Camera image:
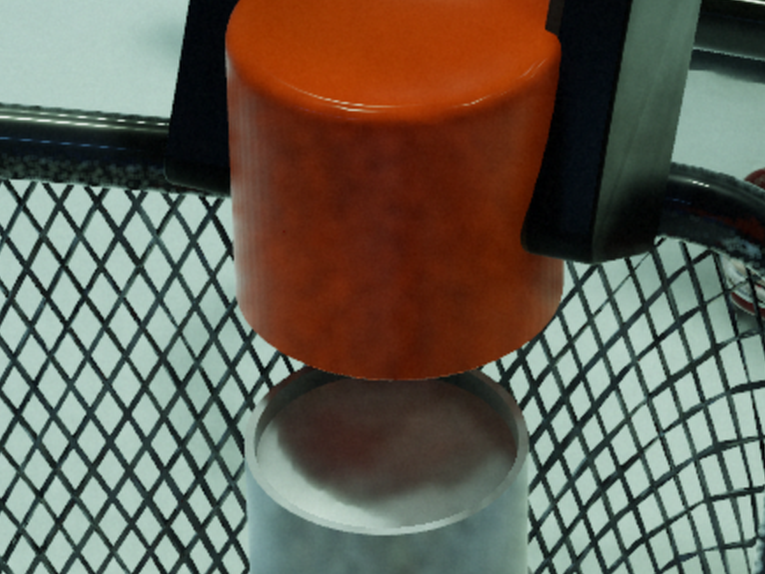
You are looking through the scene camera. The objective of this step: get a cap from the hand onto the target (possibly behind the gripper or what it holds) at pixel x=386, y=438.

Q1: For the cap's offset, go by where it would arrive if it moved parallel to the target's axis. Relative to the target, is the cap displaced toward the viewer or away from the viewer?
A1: Away from the viewer
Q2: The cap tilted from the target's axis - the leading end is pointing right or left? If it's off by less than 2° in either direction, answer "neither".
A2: neither
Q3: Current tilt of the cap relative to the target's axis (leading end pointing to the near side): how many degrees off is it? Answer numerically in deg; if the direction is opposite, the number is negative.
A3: +3
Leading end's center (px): (399, 283)
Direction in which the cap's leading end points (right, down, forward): [0.03, 0.77, 0.63]
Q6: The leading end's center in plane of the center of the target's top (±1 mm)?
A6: No
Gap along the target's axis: 10 mm
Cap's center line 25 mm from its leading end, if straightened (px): (396, 32)
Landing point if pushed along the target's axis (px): (400, 378)
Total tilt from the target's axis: 3°
